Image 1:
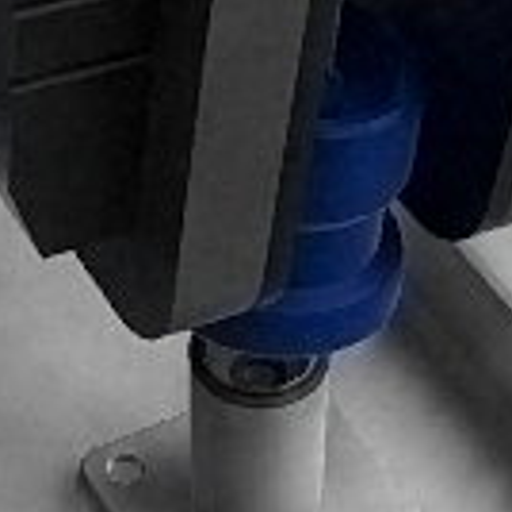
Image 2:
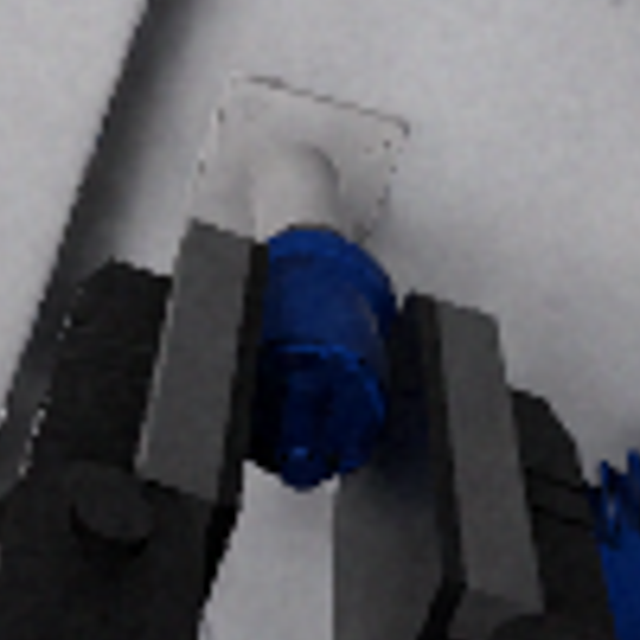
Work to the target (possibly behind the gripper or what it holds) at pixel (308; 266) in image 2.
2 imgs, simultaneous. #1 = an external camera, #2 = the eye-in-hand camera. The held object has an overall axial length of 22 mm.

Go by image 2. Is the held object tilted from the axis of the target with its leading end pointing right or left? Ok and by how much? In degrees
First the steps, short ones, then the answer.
Leading end at (310, 301)
20 mm back along its center line: (301, 454)
If it were straight, that would be at (335, 452)
The difference has a component of 34.7 px left
At about 13.24 px/mm, that's 34.7 / 13.24 = 2.6 mm
Its tail end leans asin(2.6 / 20) = 7° that way, so its leading end points right
Final answer: 7 deg right
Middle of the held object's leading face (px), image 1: (271, 275)
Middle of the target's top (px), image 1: (259, 347)
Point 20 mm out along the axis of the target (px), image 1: (268, 88)
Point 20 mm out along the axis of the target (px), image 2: (332, 407)
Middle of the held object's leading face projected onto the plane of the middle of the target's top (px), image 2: (304, 262)
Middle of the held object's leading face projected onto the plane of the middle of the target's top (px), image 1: (269, 347)
